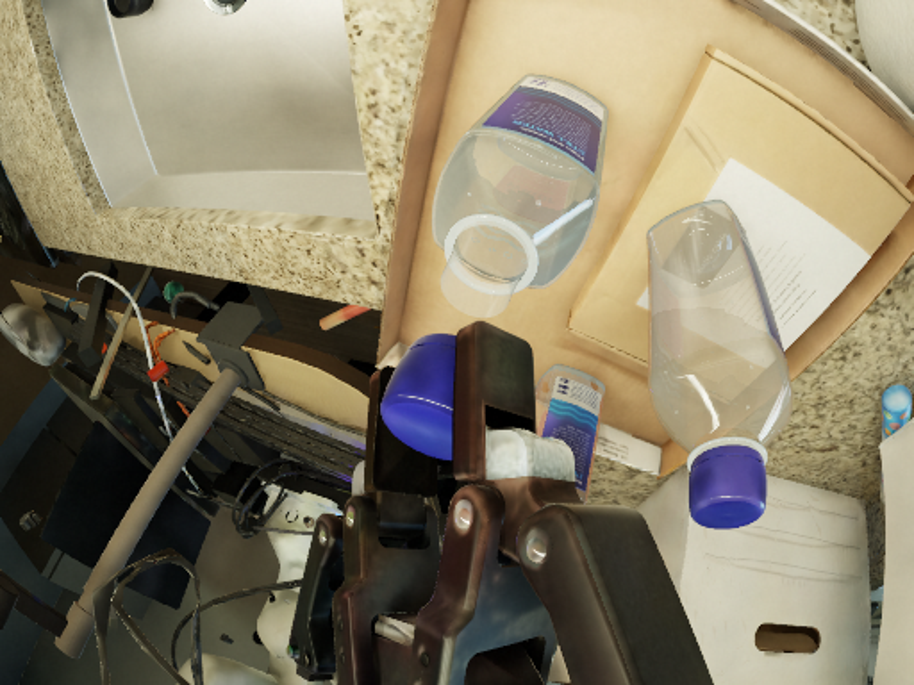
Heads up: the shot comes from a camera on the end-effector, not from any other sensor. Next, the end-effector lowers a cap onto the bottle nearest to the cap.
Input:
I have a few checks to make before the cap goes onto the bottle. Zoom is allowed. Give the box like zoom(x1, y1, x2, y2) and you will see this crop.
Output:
zoom(340, 200, 610, 470)
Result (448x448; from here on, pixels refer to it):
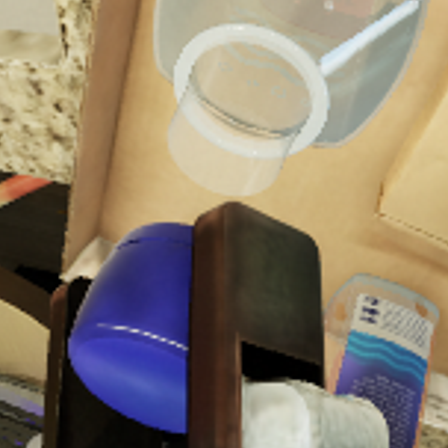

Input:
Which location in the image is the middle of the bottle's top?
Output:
(224, 150)

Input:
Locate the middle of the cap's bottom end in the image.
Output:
(195, 283)

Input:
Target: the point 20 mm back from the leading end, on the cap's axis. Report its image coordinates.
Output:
(154, 378)

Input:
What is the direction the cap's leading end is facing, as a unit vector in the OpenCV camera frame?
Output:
[0.32, -0.70, 0.64]

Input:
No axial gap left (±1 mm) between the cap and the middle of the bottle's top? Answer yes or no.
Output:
No

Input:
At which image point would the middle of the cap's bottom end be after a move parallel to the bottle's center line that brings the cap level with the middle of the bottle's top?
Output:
(237, 184)

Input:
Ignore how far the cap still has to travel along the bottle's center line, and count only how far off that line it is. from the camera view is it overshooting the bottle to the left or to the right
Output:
to the right

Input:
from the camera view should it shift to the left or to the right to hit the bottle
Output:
to the left

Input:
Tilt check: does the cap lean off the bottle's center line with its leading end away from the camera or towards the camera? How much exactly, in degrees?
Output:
Towards, 1°

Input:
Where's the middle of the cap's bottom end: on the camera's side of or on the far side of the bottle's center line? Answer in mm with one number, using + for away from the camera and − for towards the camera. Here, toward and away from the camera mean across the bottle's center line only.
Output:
6.9

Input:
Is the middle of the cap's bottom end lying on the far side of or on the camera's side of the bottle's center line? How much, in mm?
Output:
Far side, 6.9 mm
